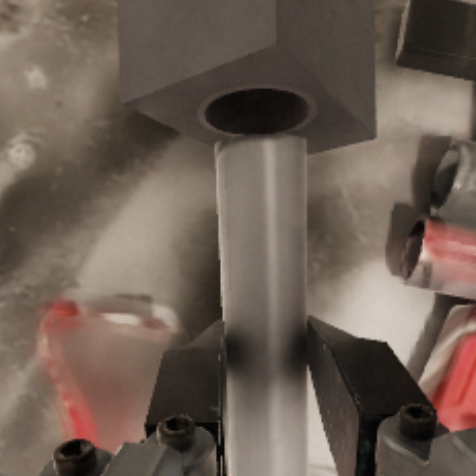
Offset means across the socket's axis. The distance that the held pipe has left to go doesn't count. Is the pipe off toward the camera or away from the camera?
toward the camera
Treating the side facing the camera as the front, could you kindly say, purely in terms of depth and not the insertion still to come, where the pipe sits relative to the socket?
In front of it
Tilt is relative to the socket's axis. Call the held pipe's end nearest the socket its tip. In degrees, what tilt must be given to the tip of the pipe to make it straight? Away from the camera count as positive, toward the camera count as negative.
+10.7°
